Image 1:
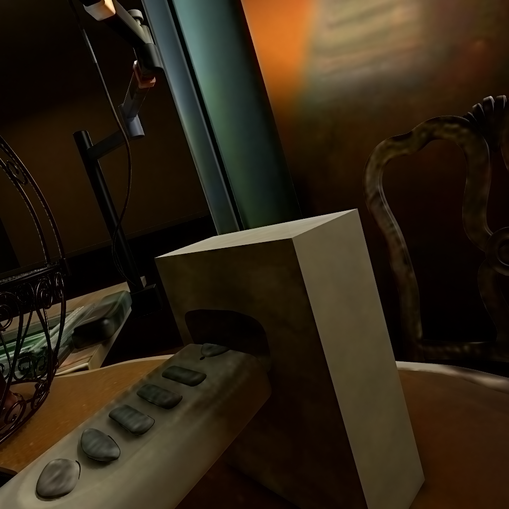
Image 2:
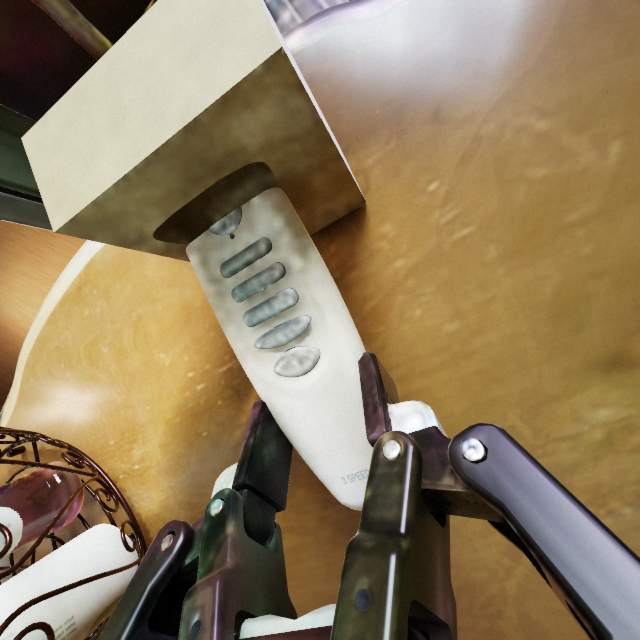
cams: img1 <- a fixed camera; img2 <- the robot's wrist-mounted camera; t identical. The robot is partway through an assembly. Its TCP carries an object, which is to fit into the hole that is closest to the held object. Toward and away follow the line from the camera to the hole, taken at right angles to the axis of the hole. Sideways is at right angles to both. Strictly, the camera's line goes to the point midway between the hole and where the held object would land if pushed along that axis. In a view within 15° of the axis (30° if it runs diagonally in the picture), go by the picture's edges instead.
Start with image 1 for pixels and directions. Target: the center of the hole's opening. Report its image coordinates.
(224, 339)

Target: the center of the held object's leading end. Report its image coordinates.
(228, 365)

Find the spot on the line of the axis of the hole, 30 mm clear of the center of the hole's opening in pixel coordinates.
(157, 380)

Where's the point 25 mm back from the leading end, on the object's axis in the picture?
(180, 411)

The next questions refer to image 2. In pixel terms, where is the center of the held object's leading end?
(235, 220)

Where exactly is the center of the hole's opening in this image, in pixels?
(217, 209)

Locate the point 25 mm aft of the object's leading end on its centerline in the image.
(263, 274)

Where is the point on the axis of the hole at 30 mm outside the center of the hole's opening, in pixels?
(247, 279)

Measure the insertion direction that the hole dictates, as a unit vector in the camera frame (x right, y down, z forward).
[-0.40, -0.91, 0.12]

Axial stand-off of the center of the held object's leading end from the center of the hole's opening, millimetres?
1.9 mm

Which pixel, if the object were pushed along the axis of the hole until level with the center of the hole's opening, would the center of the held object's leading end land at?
(233, 216)

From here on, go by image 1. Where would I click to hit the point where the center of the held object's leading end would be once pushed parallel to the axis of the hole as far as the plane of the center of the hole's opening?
(232, 363)

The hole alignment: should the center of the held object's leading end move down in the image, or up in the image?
Up

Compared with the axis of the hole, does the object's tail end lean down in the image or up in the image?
Down

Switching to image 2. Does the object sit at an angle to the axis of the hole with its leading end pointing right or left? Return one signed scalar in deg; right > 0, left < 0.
-5

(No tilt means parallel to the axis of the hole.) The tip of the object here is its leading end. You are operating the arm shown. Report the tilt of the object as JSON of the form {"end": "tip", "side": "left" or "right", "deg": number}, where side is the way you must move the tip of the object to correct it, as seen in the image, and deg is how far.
{"end": "tip", "side": "right", "deg": 5}
